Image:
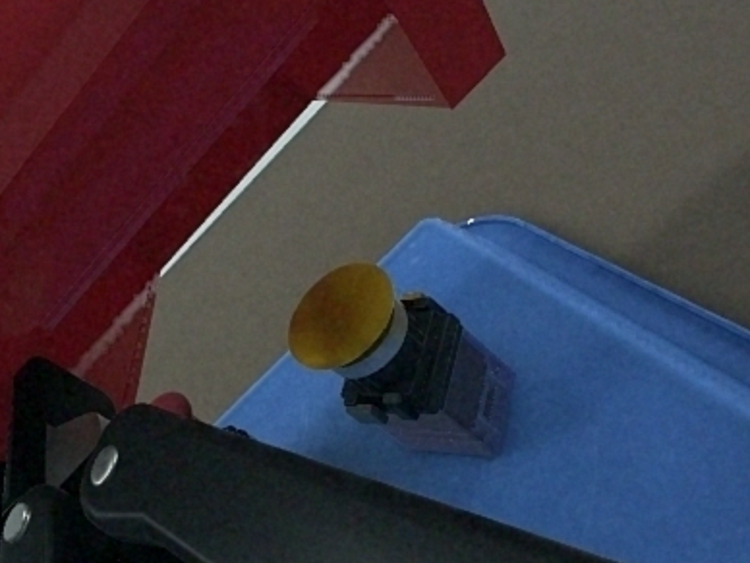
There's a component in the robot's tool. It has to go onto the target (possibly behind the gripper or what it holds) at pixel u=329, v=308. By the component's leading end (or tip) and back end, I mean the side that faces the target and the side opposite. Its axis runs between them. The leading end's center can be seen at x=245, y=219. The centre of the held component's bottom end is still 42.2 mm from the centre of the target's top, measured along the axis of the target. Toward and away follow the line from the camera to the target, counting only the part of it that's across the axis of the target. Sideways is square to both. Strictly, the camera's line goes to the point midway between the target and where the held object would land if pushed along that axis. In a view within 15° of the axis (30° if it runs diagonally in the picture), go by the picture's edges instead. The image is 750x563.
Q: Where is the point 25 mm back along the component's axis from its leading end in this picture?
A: x=182, y=165
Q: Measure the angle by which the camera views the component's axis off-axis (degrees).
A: 79°
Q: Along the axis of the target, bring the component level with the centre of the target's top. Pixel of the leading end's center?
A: x=340, y=297
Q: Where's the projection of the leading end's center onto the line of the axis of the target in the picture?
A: x=235, y=231
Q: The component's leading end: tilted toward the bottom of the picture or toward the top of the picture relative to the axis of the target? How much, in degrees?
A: down, 1°
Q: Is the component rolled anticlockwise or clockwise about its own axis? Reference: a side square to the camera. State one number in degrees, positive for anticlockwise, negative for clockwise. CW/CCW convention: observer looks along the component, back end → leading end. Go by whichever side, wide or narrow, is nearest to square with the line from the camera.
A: -6
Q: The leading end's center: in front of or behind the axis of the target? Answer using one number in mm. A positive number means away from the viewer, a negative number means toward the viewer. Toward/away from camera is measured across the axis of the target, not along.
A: -0.1
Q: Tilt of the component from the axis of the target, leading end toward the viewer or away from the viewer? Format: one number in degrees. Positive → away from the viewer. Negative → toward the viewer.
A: -12
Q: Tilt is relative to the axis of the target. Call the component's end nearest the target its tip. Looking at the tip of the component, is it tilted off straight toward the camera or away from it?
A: Toward
